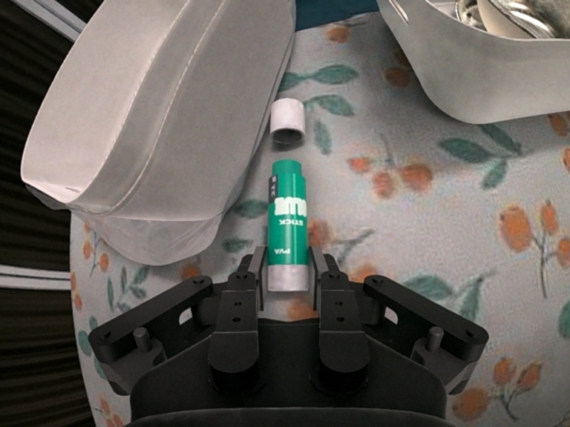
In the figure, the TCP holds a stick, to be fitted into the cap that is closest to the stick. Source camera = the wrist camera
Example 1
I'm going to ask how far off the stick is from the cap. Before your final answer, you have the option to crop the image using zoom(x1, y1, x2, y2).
zoom(190, 40, 420, 270)
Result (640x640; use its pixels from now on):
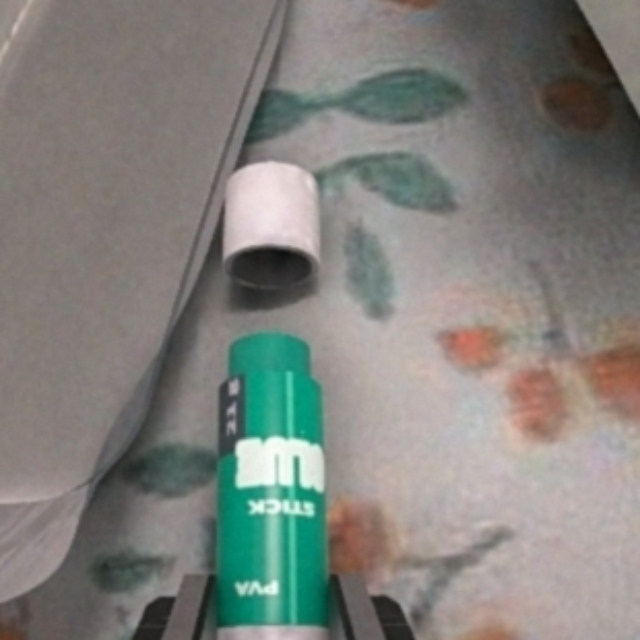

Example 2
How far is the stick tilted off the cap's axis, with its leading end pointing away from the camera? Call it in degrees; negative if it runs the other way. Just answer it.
4

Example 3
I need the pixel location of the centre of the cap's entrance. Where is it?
[271, 268]

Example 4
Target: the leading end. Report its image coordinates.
[269, 350]

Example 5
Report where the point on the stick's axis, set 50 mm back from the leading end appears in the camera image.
[271, 561]

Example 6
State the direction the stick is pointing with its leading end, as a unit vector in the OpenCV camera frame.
[-0.01, -0.96, 0.27]

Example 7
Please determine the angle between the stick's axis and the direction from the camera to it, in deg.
64 deg

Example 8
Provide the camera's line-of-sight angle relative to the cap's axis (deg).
62 deg

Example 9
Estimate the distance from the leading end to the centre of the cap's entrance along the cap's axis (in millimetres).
23.1 mm

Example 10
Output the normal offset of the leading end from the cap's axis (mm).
2.2 mm
